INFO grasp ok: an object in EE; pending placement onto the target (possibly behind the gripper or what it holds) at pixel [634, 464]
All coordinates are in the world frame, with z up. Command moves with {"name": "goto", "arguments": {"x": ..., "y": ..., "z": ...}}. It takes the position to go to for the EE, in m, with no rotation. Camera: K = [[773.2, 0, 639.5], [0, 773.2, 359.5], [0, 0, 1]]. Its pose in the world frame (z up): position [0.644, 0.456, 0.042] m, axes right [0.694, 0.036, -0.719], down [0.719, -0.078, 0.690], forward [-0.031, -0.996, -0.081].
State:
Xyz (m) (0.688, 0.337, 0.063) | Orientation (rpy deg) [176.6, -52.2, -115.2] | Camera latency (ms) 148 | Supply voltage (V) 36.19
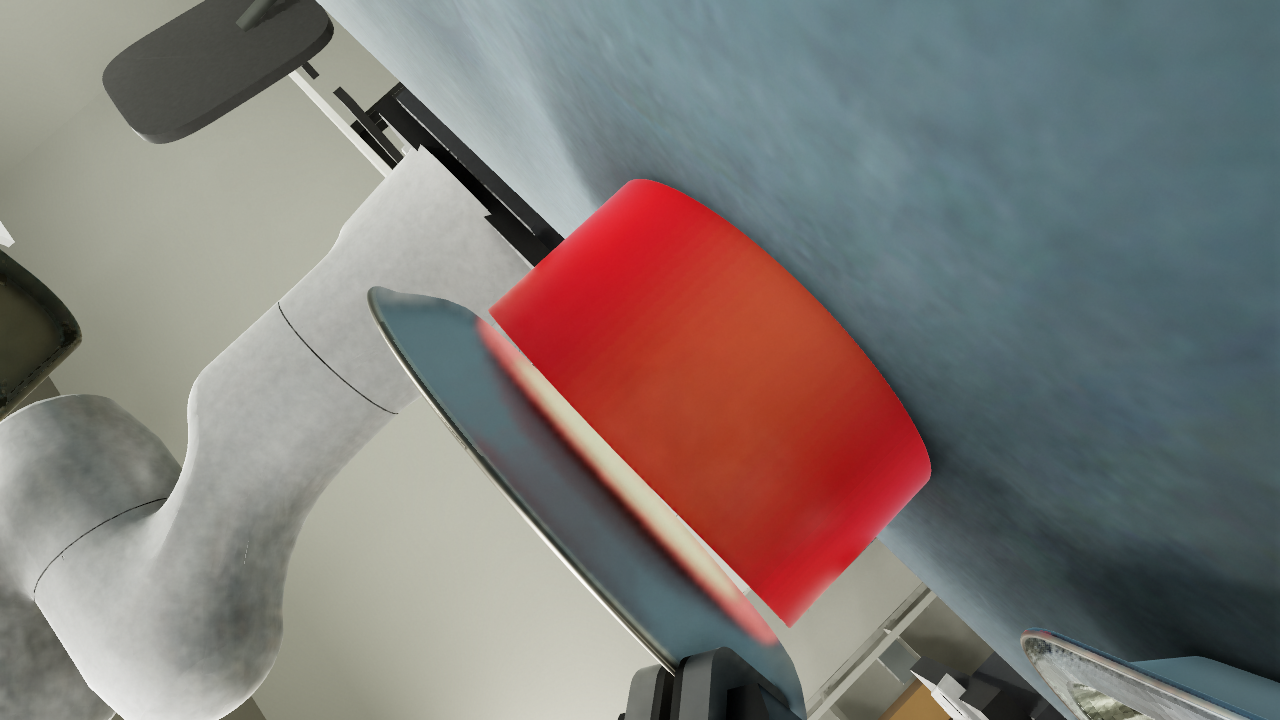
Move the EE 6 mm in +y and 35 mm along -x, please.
{"name": "goto", "arguments": {"x": 0.653, "y": 0.343, "z": 0.063}}
